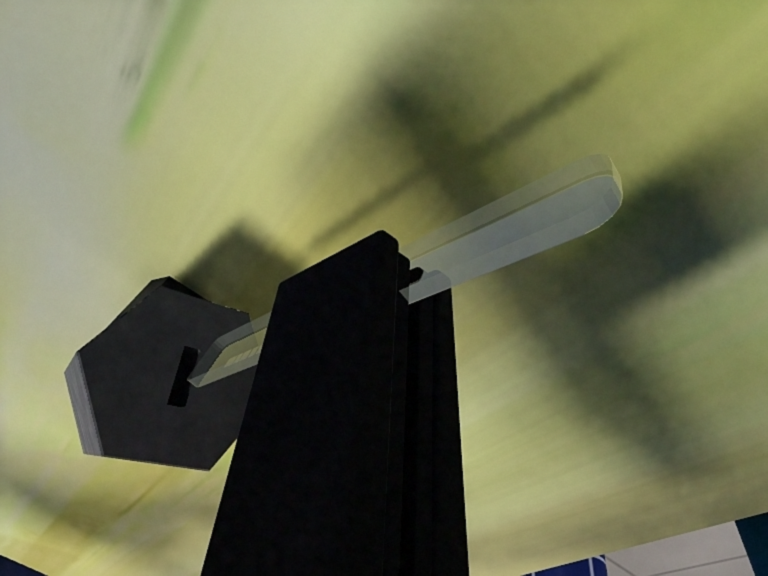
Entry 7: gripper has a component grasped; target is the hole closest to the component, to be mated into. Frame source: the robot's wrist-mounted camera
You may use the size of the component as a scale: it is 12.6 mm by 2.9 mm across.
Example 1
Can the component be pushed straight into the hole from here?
No. Swing the component's tail end 14.0° toward the viewer, pivoting on its leading end. Twist it 23.0° anticlockwise, as seen from its tail end. Move the component 0.8 mm toward the bottom of the picture and 2.8 mm toward the viewer. Then push it straight in.
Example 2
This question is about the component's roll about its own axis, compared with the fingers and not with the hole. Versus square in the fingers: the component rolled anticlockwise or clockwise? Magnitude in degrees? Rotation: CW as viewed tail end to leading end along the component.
clockwise, 21.0°
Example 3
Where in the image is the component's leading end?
(205,363)
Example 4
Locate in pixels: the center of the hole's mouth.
(184,376)
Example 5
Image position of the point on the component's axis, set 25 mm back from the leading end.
(273,333)
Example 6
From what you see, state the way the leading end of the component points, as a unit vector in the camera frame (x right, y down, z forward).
[-0.73, 0.32, 0.60]
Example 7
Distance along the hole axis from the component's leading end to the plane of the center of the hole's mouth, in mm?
8.5 mm
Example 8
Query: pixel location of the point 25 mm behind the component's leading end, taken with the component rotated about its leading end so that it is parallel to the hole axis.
(246,345)
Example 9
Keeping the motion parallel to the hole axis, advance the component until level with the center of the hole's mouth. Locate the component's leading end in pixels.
(194,368)
